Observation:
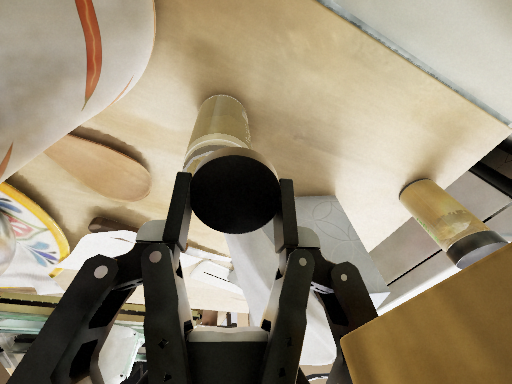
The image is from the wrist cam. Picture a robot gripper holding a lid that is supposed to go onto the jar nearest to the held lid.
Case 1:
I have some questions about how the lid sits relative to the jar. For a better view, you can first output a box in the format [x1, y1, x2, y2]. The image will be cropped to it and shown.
[140, 110, 300, 270]
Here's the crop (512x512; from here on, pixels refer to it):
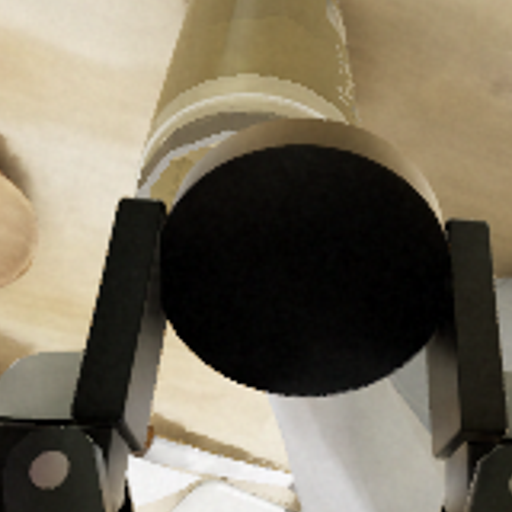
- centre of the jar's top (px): (252, 233)
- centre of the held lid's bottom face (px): (307, 248)
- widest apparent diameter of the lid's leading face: 276 px
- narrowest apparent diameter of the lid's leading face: 239 px
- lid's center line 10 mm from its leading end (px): (305, 276)
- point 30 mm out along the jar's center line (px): (242, 347)
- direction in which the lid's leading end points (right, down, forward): [-0.04, -0.49, 0.87]
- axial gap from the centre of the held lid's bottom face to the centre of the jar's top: 6 mm
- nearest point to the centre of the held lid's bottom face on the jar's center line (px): (250, 254)
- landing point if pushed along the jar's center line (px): (307, 228)
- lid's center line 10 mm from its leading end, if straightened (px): (308, 284)
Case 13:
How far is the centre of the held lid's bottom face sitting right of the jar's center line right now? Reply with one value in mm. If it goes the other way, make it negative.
11
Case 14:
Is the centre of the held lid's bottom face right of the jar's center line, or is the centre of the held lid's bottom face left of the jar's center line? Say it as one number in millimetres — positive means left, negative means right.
-11
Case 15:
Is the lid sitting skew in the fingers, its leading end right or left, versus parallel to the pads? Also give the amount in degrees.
right, 1.4°
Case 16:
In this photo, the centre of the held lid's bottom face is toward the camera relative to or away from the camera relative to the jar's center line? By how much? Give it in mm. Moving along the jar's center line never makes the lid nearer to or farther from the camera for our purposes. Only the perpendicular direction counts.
toward, 2 mm
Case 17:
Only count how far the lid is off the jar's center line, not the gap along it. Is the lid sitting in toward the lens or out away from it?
in
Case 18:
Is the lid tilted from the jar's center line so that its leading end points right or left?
right
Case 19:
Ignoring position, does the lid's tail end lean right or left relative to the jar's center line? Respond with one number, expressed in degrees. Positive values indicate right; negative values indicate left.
-3.3
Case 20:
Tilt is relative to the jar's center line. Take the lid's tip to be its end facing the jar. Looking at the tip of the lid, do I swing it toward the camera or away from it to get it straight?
Toward
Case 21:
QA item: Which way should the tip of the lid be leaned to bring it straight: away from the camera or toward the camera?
The tip should be leaned 9.7° toward the camera.
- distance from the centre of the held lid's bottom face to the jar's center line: 11 mm
